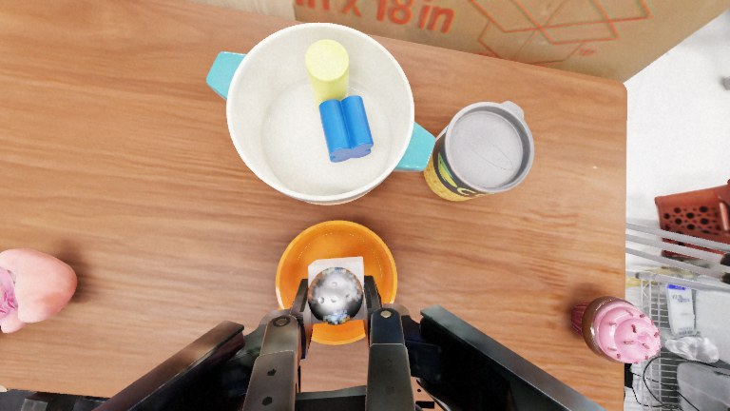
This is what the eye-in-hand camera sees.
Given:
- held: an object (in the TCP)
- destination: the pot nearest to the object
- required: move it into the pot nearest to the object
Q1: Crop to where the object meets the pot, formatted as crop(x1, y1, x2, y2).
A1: crop(230, 161, 480, 411)
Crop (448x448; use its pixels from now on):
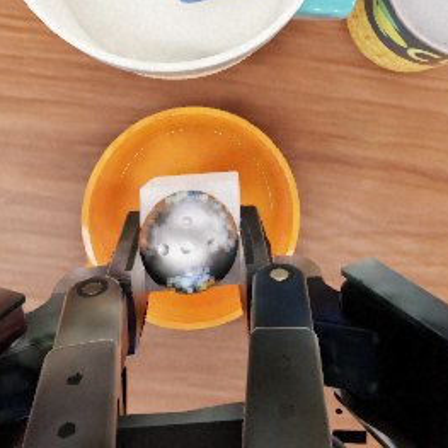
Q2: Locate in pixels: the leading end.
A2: [198, 218]
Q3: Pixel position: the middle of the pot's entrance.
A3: [192, 215]
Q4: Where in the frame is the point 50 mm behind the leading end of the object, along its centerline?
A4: [192, 232]
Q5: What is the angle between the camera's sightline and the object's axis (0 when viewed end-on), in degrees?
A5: 5°
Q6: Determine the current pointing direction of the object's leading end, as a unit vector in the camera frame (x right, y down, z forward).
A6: [-0.06, 0.20, 0.98]
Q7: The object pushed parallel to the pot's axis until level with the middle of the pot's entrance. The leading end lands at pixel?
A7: [198, 216]
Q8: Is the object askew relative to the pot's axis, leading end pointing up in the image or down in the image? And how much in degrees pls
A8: Down, 5°
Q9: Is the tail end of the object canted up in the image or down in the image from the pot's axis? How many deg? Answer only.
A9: Up, 5°
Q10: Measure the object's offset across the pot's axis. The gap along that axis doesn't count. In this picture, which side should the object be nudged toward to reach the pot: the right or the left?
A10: It should be nudged toward the left.
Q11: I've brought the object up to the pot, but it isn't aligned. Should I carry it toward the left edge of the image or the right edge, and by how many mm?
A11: The left edge, 2 mm
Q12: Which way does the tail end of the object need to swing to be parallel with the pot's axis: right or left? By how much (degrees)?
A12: Right, 1°
